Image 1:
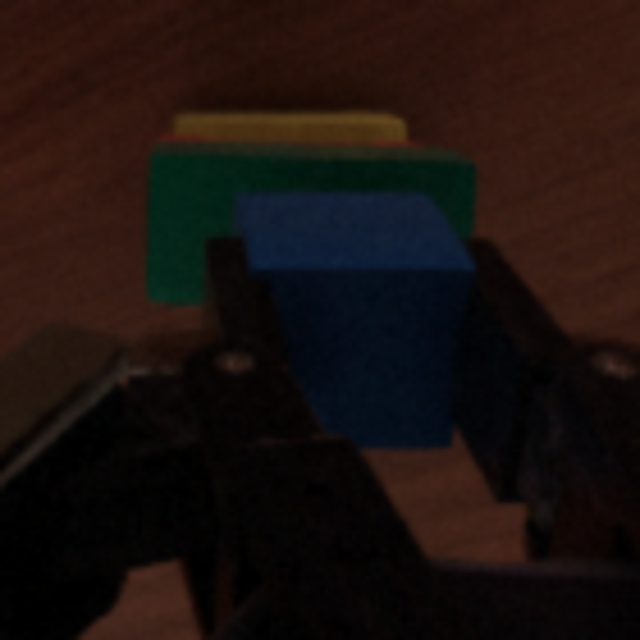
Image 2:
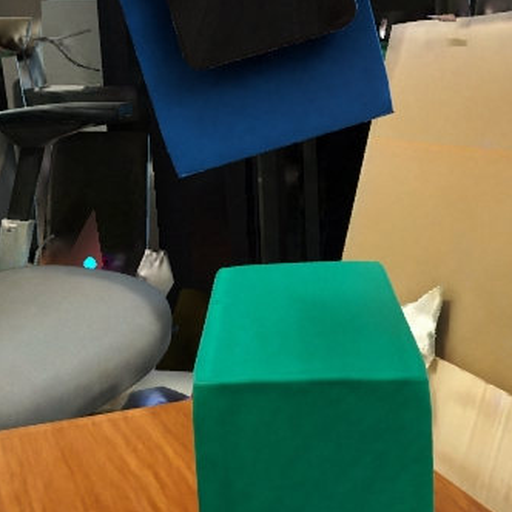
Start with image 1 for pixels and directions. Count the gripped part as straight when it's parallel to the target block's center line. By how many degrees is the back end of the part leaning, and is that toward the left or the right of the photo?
4°, toward the right.
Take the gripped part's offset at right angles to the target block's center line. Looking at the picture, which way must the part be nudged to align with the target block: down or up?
Up
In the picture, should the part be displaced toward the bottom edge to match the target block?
No
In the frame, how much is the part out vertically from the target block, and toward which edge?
2.1 mm, toward the bottom edge
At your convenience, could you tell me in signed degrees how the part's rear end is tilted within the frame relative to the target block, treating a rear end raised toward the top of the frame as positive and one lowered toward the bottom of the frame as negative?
-14°
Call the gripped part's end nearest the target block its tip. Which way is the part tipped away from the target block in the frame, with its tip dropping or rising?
rising
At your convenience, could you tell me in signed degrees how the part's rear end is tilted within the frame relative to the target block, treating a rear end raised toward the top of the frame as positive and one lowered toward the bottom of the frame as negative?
-14°
